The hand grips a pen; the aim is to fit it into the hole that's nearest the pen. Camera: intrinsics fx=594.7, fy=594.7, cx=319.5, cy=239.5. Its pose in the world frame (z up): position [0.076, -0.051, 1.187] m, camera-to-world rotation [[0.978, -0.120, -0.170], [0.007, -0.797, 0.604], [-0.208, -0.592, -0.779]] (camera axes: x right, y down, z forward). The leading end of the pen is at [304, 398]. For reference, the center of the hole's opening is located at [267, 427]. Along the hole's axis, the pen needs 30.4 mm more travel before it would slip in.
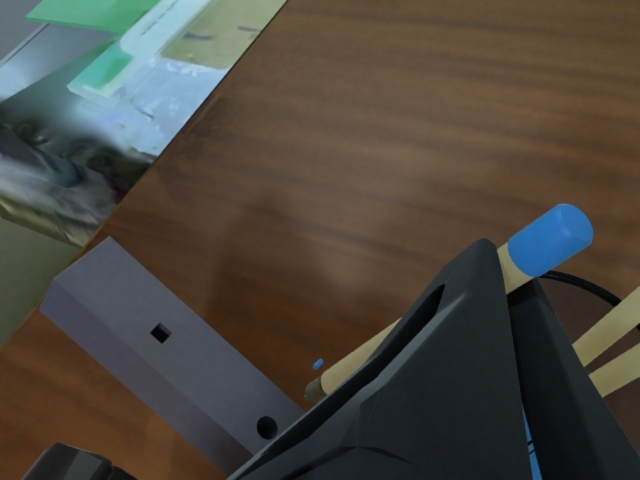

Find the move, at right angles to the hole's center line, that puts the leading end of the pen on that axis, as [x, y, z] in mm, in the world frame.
[1.2, -0.4, -1.1]
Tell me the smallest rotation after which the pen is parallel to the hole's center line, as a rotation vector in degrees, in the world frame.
[-2, 4, 2]
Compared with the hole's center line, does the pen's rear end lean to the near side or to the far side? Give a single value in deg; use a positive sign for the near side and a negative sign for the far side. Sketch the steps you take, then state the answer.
If it were straight, the pen would be seen about 36° from end-on
It's seen about 31° from end-on
Its rear end leans 36 - 31 = 5° to the near side, so its leading end points to the far side
=> 5
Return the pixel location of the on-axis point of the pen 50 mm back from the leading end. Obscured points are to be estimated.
[385, 345]
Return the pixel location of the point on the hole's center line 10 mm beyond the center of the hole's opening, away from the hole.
[280, 419]
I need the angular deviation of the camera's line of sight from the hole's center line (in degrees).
32°
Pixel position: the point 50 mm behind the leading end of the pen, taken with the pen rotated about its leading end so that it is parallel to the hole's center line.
[396, 338]
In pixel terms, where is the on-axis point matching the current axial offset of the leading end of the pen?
[309, 400]
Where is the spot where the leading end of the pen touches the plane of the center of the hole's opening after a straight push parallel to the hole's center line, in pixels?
[263, 425]
